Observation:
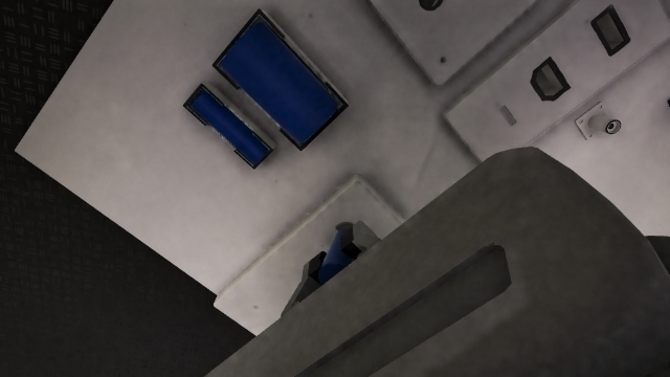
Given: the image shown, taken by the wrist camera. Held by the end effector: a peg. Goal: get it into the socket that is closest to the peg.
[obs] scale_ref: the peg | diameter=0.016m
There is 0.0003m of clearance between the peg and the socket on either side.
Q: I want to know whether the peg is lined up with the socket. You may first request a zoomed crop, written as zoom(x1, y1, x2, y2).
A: zoom(280, 210, 410, 340)
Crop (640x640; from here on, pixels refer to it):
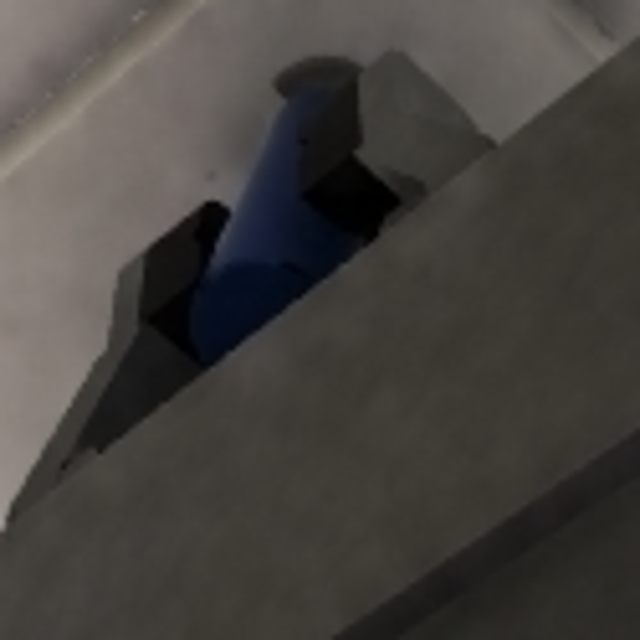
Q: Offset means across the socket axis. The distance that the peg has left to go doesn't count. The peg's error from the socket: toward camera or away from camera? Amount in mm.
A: Toward camera, 2 mm.
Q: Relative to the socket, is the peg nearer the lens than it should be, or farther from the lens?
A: Nearer
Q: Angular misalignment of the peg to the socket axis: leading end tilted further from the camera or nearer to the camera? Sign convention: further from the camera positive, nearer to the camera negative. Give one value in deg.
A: 10
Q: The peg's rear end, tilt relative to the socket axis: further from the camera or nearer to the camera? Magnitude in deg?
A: 10° nearer
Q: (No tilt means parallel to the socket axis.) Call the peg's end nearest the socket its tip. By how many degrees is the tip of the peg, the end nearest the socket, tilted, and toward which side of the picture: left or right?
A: 9° to the right
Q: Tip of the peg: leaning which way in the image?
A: Right
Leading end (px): (328, 144)
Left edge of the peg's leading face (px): (269, 143)
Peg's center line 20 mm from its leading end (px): (306, 209)
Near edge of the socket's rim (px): (322, 56)
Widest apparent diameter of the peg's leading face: 122 px
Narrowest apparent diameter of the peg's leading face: 112 px
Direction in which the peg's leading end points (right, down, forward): [0.17, -0.23, 0.96]
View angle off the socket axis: 32°
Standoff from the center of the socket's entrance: 11 mm
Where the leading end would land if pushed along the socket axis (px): (326, 98)
